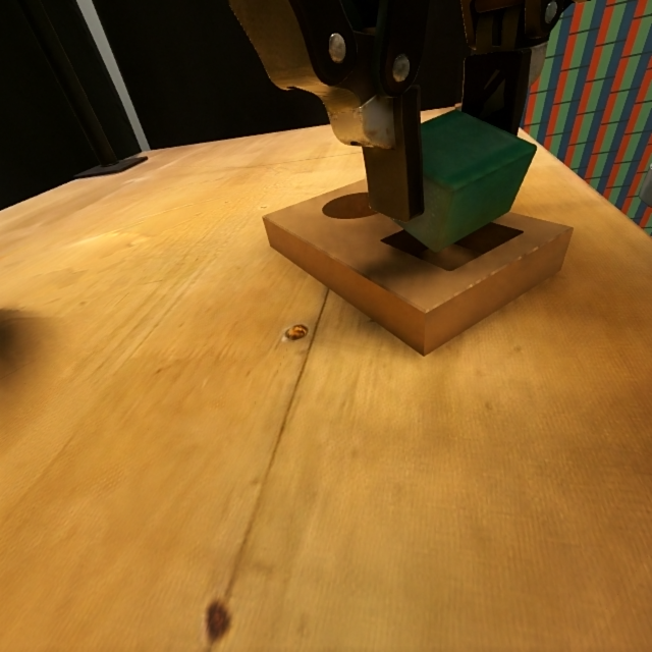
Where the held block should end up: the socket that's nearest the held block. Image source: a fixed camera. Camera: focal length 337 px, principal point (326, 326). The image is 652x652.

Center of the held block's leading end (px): (438, 209)
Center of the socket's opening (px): (448, 236)
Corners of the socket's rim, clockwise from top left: (378, 240), (447, 209), (525, 231), (450, 272)
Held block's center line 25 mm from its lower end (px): (454, 145)
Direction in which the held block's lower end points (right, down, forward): [0.05, 0.57, 0.82]
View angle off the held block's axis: 55°
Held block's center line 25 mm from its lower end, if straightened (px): (441, 139)
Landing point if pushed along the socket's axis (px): (436, 234)
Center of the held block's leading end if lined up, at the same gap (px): (450, 209)
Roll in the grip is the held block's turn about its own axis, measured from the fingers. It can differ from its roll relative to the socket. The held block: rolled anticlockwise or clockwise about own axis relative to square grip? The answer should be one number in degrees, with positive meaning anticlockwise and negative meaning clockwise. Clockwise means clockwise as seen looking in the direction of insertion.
-1
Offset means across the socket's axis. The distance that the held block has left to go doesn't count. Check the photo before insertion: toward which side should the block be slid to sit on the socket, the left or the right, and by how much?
The right, 5 mm
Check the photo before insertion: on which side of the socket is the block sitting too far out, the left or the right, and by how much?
The left, 5 mm
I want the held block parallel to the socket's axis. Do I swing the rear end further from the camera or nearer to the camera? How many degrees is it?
Further, 14°
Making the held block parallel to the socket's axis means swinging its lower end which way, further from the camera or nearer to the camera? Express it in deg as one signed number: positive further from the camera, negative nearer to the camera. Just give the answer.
-14
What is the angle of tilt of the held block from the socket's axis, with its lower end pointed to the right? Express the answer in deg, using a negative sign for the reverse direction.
-10
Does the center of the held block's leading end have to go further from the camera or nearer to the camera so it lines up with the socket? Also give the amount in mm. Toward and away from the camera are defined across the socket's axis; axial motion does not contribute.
Nearer, 2 mm
